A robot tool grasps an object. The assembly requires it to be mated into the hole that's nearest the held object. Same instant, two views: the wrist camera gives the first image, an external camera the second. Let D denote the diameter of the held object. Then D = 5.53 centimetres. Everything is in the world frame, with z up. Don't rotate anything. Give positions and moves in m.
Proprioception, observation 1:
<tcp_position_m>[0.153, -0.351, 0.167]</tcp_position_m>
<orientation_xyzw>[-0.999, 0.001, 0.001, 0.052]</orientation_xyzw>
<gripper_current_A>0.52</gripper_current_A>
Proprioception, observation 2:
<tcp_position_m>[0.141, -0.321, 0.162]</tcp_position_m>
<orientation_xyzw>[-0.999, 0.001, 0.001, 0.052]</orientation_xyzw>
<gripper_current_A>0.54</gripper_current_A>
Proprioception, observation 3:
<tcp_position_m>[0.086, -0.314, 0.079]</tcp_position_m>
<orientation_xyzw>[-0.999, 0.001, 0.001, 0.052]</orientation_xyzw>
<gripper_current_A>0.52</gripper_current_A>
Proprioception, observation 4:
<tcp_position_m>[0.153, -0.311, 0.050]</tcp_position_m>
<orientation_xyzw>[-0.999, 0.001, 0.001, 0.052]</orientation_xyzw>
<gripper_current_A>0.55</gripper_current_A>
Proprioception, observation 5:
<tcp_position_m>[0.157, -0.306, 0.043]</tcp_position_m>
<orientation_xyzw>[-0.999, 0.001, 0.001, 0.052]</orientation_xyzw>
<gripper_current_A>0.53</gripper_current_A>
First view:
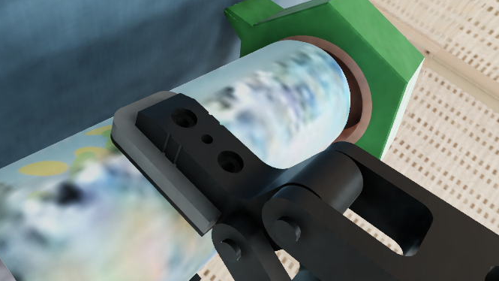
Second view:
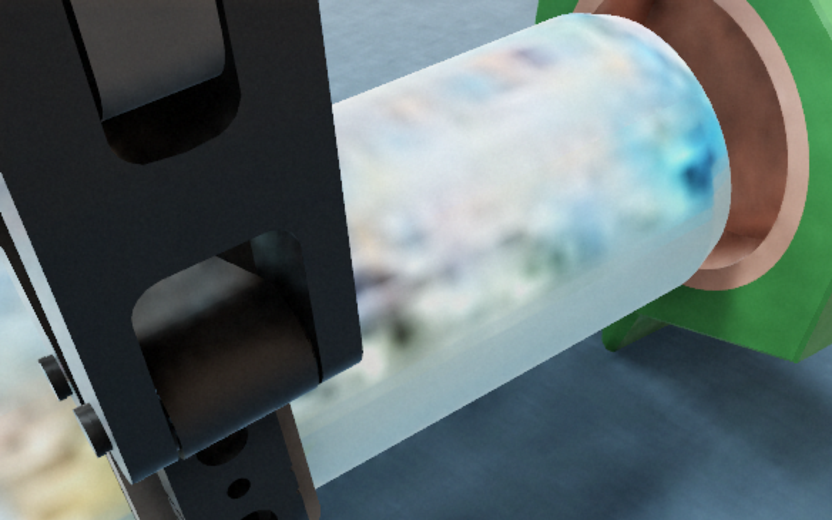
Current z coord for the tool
0.043
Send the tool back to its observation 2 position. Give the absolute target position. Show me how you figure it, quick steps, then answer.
Now at [0.157, -0.306, 0.043]
Move by [-0.016, -0.015, 0.119]
x: 0.157 - 0.016 = 0.141
y: -0.306 - 0.015 = -0.321
z: 0.043 + 0.119 = 0.162
Final answer: [0.141, -0.321, 0.162]
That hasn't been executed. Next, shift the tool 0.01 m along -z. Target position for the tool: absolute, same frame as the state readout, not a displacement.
[0.157, -0.306, 0.033]
